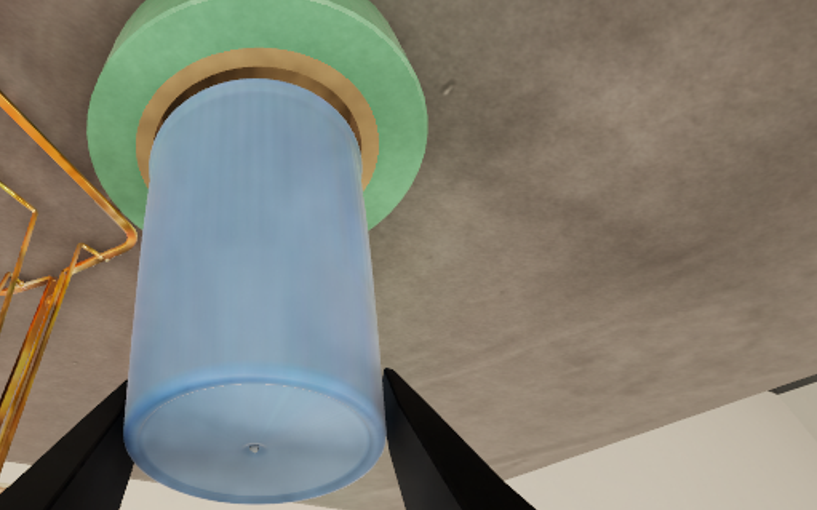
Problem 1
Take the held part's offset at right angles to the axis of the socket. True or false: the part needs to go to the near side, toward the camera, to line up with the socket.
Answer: False
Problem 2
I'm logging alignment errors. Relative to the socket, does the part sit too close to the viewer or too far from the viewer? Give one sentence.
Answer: It sits too close to the viewer.
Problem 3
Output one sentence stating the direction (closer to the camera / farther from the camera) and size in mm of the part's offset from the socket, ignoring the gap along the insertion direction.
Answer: The part is 4.0 mm closer to the camera.
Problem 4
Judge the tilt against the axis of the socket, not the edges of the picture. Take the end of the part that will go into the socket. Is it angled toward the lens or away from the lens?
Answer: Away from the lens
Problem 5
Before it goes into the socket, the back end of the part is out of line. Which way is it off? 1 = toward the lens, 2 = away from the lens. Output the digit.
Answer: 1
